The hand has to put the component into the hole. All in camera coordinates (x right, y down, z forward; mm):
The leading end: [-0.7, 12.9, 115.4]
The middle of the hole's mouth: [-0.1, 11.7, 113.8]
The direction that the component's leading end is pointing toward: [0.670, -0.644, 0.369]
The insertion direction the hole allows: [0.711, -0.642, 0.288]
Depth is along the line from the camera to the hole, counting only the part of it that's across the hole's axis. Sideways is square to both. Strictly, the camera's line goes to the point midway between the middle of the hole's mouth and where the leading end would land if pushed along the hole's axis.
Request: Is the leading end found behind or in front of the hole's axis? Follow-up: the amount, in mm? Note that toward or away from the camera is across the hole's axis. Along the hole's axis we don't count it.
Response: 1.9 mm behind

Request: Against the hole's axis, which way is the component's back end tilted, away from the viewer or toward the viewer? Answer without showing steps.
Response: Toward

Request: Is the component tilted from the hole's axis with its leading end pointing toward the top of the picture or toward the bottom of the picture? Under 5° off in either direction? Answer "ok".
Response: ok
